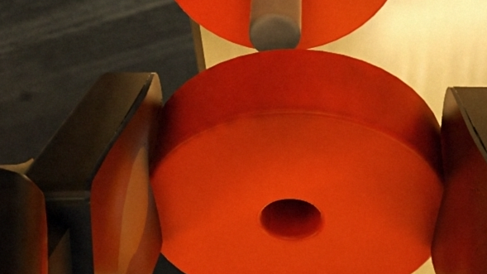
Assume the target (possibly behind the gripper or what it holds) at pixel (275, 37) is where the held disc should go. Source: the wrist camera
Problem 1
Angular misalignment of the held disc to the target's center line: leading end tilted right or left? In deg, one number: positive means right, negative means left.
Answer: 1

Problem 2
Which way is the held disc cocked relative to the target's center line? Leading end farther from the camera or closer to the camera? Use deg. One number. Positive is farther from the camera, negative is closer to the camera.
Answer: -6

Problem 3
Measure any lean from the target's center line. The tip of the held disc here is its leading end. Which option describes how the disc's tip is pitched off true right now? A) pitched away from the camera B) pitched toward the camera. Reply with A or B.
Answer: B

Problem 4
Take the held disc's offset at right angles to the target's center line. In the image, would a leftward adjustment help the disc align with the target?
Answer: Yes

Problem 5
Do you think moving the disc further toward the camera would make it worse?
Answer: No

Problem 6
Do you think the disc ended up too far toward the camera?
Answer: No

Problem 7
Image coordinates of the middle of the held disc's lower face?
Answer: x=296, y=157

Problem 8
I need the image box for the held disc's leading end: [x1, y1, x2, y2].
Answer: [150, 46, 444, 245]

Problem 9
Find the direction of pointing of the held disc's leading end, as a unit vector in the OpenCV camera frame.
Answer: [0.04, -0.76, 0.65]

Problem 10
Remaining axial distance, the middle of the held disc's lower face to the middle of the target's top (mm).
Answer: 13.5 mm

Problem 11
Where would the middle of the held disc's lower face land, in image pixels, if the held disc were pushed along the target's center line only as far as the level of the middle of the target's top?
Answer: x=297, y=90
